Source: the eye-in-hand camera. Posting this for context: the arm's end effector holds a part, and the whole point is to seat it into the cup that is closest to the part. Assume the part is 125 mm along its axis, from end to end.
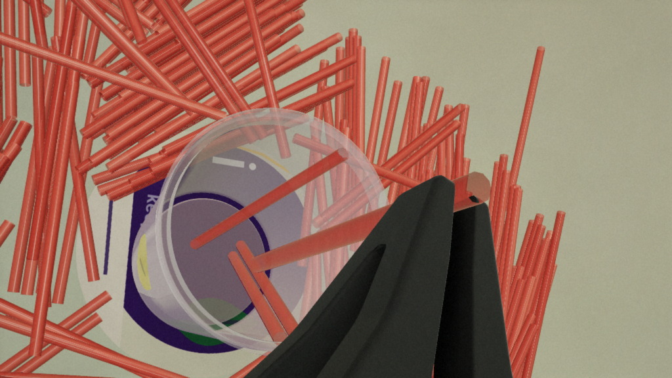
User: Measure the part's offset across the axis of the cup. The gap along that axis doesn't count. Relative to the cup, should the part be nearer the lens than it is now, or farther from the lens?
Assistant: Farther
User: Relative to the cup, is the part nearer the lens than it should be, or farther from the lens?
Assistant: Nearer
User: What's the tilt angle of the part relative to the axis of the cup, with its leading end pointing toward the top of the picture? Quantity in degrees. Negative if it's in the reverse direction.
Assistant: -1
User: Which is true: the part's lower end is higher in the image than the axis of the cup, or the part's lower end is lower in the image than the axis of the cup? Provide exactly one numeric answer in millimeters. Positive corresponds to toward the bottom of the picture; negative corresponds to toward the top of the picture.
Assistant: +8.7
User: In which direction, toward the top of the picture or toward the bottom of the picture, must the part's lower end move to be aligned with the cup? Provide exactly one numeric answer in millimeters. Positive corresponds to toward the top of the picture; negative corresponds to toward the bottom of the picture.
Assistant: +8.7
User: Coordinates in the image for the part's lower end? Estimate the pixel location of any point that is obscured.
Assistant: (257, 264)
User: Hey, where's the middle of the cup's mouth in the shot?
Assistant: (284, 227)
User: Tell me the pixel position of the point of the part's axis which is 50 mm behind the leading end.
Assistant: (313, 244)
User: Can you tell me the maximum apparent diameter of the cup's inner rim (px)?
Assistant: 224 px
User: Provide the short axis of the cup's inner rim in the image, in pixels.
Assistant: 209 px
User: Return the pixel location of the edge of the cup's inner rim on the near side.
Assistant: (177, 266)
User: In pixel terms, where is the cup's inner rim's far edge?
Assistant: (376, 194)
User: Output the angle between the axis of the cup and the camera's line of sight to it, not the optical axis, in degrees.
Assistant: 21°
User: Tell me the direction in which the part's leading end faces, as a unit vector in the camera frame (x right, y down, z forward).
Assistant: [-0.40, 0.20, 0.90]
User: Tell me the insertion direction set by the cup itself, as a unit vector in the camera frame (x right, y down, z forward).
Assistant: [-0.40, 0.19, 0.90]
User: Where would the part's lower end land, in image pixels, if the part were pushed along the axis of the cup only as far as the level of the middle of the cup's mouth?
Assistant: (236, 270)
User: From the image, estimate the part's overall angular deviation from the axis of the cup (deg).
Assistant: 1°
